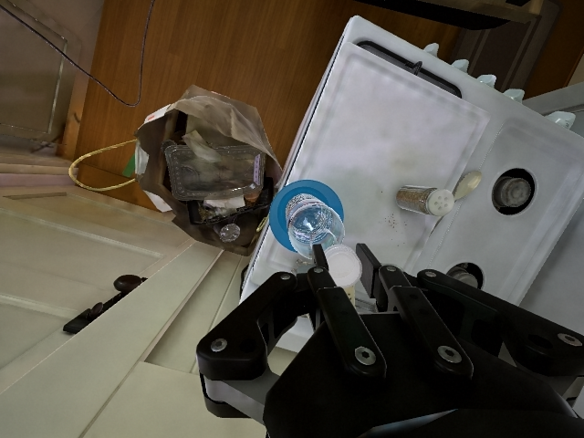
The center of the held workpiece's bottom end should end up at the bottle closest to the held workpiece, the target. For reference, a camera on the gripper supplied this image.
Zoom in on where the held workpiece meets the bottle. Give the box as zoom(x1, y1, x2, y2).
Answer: zoom(270, 200, 370, 300)
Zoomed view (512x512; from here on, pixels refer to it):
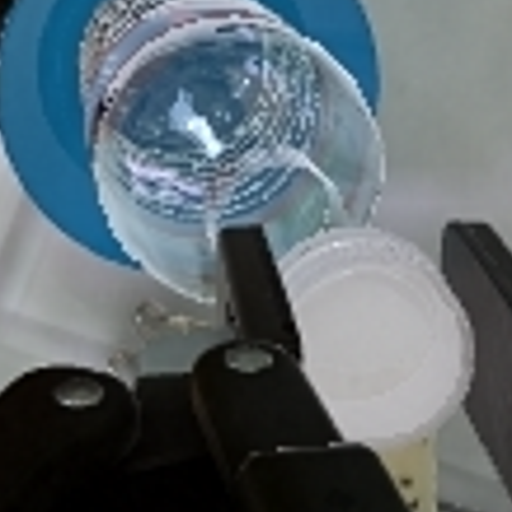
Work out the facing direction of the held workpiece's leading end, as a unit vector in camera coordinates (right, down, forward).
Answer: [0.01, -0.15, 0.99]
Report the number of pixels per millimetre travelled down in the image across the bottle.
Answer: 5.3
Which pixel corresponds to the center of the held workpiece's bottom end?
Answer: x=352, y=321
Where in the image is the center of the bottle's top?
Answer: x=282, y=230
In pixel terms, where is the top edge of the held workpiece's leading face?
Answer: x=356, y=226
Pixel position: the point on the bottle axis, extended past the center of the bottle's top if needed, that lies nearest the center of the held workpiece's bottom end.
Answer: x=343, y=317
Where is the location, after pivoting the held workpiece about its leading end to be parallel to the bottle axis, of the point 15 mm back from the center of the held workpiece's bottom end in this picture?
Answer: x=383, y=364
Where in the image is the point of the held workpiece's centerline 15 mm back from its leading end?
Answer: x=375, y=360
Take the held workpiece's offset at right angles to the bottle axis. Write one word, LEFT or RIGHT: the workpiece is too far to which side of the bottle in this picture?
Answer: RIGHT
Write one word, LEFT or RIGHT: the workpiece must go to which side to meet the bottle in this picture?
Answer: LEFT
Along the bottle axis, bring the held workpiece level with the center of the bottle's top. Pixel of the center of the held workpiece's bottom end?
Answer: x=290, y=234
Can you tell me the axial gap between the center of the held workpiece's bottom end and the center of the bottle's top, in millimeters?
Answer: 42 mm
